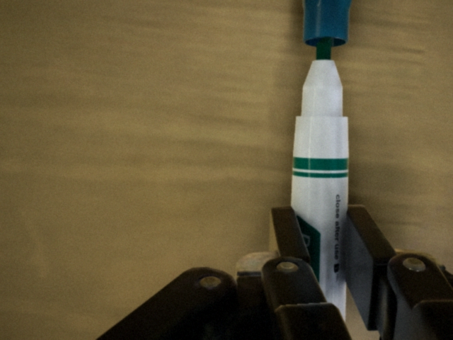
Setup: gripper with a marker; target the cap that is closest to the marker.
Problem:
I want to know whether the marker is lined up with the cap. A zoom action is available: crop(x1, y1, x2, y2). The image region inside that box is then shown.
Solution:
crop(270, 0, 400, 130)
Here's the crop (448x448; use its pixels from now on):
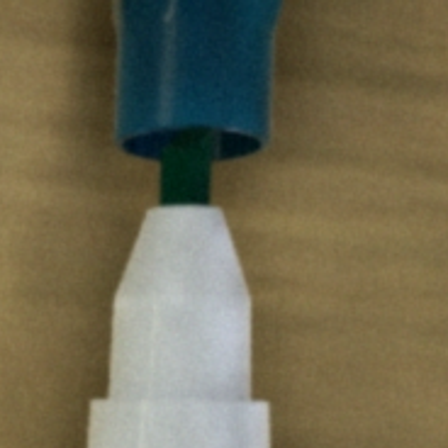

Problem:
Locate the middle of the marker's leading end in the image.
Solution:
x=191, y=124

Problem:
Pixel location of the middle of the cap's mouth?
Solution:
x=191, y=145

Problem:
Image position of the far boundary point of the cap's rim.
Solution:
x=190, y=161

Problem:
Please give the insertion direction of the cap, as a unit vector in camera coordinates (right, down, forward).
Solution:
[0.04, -1.00, 0.00]

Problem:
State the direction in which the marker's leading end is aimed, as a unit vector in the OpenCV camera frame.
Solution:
[0.01, -1.00, -0.08]

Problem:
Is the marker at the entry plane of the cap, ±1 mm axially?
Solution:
Yes

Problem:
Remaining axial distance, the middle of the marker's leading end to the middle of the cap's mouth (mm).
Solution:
1 mm

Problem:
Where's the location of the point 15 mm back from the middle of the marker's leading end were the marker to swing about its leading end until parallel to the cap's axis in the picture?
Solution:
x=185, y=293

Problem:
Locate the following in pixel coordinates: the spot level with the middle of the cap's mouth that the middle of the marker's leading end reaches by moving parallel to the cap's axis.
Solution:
x=191, y=118

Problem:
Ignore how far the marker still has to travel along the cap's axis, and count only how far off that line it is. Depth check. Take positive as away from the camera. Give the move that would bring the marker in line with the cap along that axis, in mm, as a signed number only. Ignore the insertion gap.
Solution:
+10

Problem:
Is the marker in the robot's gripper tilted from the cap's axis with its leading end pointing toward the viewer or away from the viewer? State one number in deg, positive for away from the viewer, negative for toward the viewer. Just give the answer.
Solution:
-5

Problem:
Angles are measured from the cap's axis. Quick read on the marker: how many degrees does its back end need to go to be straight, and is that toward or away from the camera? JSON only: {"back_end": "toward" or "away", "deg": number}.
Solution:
{"back_end": "toward", "deg": 5}
